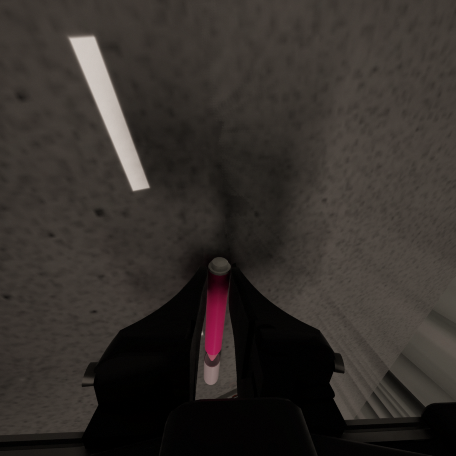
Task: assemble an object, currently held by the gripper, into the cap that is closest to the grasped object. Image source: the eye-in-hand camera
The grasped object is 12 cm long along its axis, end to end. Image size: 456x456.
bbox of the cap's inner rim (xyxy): [205, 350, 219, 366]
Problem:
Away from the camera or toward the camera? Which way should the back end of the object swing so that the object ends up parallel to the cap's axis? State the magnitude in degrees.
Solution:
0 degrees
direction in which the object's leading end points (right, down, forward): [-0.09, 0.89, 0.44]
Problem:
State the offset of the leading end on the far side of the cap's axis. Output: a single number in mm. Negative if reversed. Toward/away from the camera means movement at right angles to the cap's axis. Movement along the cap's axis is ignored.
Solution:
-2.0
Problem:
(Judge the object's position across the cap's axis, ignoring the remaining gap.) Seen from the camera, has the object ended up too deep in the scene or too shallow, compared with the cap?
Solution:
Too shallow
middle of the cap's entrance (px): [212, 357]
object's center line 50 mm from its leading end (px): [214, 327]
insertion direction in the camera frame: [-0.08, 0.89, 0.44]
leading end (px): [212, 359]
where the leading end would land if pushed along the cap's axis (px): [212, 360]
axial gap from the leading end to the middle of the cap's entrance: 1.3 mm
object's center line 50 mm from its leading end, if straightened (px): [214, 327]
